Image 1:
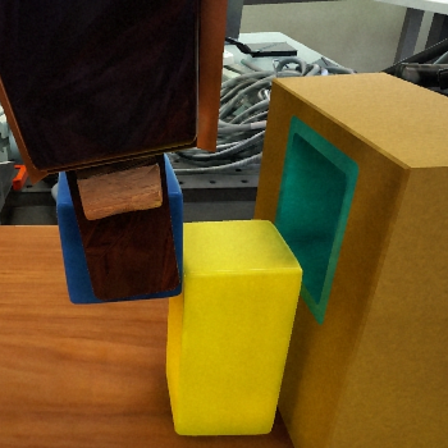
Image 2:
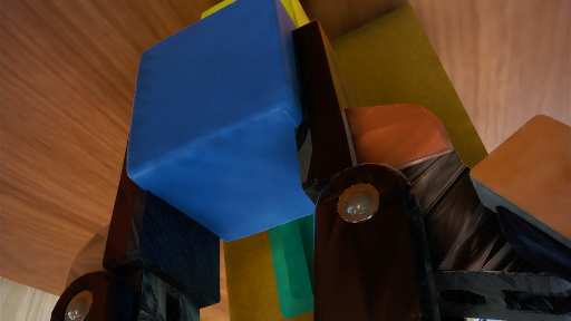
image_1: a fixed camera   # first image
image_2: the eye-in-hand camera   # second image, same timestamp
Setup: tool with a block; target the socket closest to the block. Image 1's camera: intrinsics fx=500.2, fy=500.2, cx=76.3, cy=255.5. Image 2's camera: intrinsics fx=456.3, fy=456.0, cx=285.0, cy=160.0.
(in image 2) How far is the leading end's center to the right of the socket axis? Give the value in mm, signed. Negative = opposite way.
0

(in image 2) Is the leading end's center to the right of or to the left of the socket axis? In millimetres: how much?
0 mm
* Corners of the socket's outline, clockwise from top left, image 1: (294, 130), (348, 176), (318, 307), (276, 241)

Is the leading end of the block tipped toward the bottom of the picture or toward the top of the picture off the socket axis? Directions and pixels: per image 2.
Down
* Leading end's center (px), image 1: (174, 220)
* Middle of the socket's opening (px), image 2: (337, 219)
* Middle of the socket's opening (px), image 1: (305, 214)
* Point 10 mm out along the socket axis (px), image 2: (324, 206)
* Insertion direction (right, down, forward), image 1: [1.00, -0.03, -0.05]
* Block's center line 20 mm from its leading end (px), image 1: (101, 227)
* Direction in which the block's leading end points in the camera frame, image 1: [0.99, -0.08, -0.06]
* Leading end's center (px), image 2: (280, 162)
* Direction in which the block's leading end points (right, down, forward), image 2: [0.45, 0.49, 0.74]
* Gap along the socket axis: 35 mm
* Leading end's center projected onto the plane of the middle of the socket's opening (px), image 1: (306, 215)
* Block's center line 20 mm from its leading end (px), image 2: (231, 109)

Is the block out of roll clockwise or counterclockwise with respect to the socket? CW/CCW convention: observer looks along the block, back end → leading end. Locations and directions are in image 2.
Clockwise

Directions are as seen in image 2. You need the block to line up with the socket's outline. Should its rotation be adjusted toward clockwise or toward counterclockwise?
It should be adjusted toward counterclockwise.
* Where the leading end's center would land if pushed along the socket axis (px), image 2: (336, 220)
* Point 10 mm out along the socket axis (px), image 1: (268, 216)
